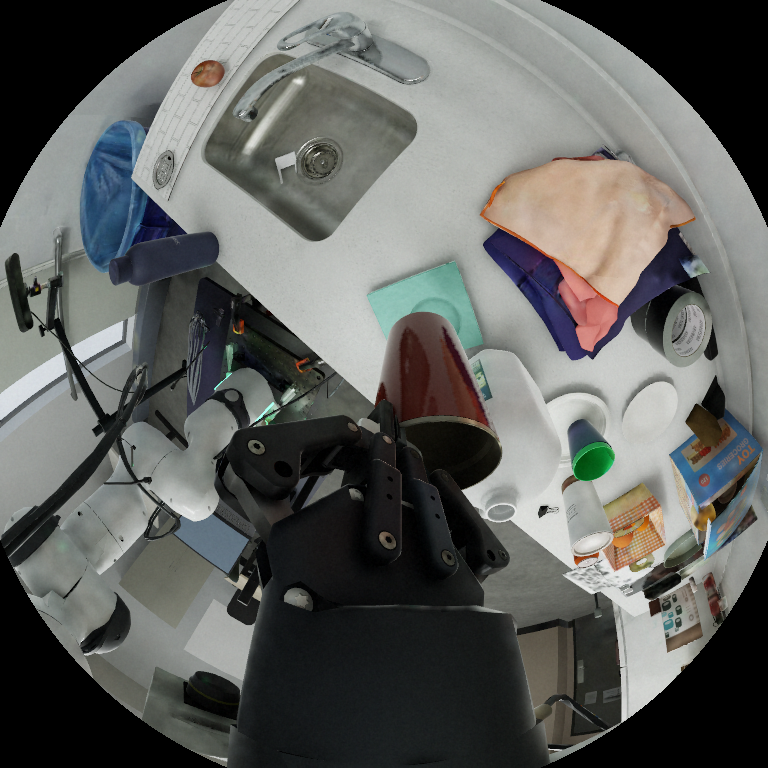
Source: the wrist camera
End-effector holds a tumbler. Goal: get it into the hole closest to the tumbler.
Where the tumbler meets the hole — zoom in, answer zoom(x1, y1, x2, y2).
zoom(250, 210, 580, 540)
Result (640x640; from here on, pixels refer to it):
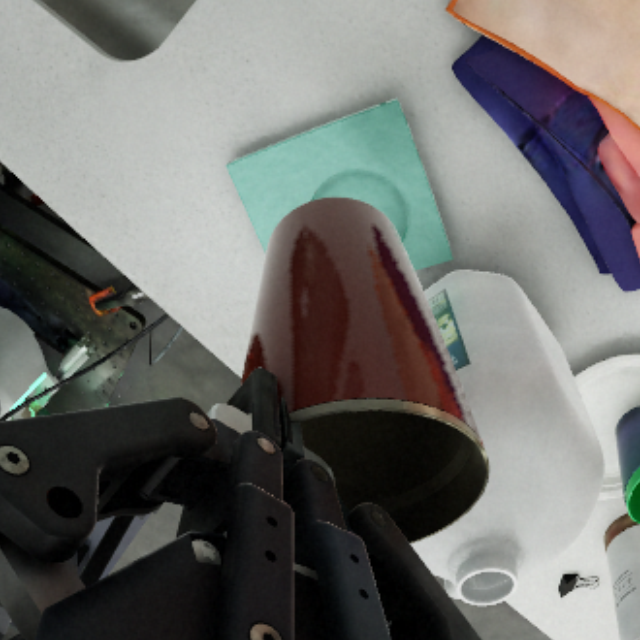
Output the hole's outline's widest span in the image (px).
100 px
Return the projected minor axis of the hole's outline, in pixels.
94 px
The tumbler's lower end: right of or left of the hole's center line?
left
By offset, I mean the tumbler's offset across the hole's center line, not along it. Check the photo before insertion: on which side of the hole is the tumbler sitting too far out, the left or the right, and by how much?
The left, 7.2 mm
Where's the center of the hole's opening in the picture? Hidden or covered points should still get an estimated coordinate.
(358, 218)
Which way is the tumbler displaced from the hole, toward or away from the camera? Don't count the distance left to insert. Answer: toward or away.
toward
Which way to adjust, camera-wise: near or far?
Far.
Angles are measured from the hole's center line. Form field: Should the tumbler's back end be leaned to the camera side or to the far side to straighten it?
The back end should be leaned 10° to the camera side.
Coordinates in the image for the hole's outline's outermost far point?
(344, 262)
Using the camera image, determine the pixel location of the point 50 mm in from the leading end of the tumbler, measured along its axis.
(341, 318)
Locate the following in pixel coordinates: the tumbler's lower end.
(334, 255)
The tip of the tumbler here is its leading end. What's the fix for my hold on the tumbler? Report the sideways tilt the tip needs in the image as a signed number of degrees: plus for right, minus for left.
14°
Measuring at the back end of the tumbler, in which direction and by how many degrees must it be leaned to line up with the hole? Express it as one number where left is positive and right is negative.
+14°
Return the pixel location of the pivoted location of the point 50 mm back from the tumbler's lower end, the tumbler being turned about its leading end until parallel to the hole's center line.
(320, 295)
